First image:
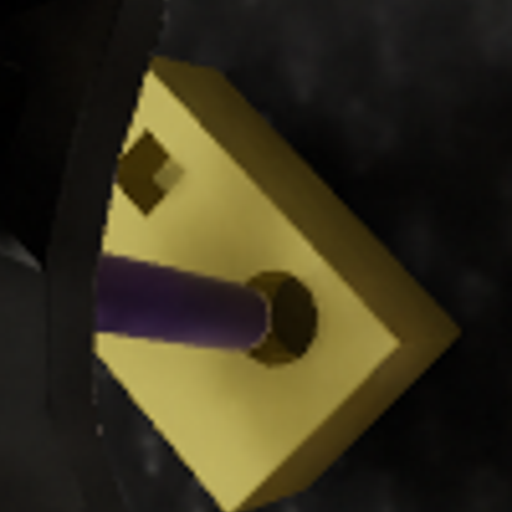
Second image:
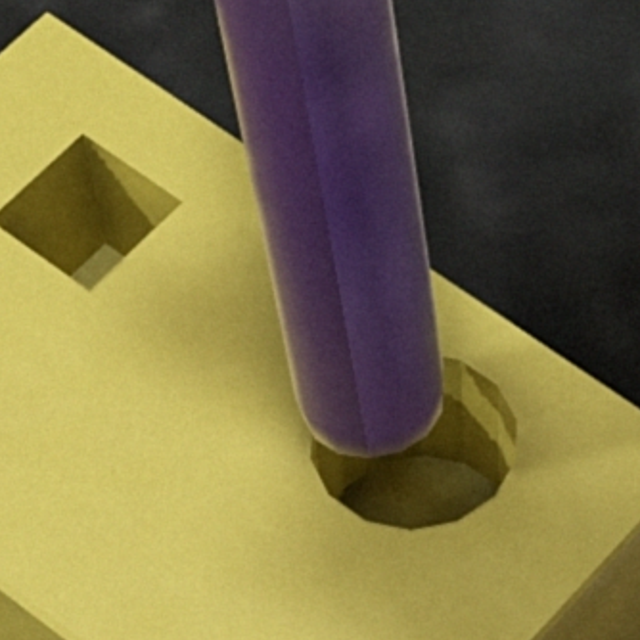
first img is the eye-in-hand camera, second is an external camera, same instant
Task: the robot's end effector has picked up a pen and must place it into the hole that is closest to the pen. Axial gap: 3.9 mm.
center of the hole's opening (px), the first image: [273, 318]
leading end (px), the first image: [247, 319]
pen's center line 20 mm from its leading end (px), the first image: [184, 308]
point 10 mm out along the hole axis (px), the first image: [246, 321]
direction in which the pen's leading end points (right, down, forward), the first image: [0.62, 0.21, 0.76]
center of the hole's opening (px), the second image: [413, 439]
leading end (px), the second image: [374, 416]
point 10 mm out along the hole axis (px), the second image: [409, 369]
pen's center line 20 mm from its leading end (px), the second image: [346, 239]
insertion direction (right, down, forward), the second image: [0.03, 0.50, 0.86]
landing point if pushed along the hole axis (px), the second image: [377, 443]
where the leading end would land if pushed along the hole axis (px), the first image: [258, 318]
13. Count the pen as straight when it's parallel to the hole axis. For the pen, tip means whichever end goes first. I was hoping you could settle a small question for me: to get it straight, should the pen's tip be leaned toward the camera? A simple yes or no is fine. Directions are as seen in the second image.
No
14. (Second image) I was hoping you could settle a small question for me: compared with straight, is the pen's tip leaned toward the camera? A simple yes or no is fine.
Yes
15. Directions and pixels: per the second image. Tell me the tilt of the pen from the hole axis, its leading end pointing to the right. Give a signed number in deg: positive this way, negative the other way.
3
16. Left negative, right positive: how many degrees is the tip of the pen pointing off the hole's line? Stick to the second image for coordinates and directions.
3°
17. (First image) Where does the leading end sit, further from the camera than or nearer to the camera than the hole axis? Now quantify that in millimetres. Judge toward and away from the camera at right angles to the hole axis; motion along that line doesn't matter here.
2.9 mm further
